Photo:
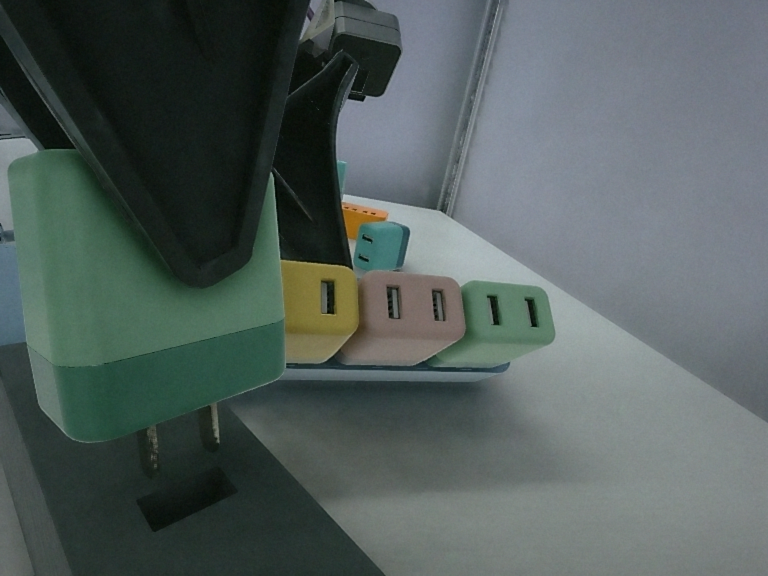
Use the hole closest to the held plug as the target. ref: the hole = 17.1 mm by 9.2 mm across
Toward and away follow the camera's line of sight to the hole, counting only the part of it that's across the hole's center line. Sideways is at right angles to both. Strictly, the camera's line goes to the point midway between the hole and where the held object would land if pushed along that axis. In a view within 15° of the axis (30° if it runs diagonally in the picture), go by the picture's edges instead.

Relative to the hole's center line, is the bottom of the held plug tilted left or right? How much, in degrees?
Right, 8 degrees

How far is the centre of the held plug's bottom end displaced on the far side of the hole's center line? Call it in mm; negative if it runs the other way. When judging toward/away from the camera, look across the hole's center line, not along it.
6.3

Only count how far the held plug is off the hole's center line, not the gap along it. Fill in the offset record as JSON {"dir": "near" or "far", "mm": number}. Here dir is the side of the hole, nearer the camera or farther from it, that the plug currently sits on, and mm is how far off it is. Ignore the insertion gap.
{"dir": "far", "mm": 6.3}

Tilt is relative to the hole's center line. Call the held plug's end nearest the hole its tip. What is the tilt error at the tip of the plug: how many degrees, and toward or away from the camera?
12° toward the camera

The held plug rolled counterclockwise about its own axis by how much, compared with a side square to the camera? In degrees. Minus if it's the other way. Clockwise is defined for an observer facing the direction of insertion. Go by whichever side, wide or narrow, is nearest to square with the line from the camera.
23

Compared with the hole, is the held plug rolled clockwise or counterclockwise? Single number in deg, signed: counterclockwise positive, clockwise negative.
3

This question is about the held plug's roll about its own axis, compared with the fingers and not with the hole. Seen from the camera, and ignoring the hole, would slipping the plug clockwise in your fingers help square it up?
Yes

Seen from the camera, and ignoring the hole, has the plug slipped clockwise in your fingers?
No
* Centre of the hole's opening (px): (189, 495)
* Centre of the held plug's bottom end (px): (182, 462)
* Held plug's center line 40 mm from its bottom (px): (164, 275)
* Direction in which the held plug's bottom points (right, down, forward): [0.01, 0.98, 0.18]
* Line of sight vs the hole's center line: 45 degrees
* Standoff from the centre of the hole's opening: 3.1 mm
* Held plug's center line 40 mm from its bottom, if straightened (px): (193, 287)
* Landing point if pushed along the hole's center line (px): (181, 474)
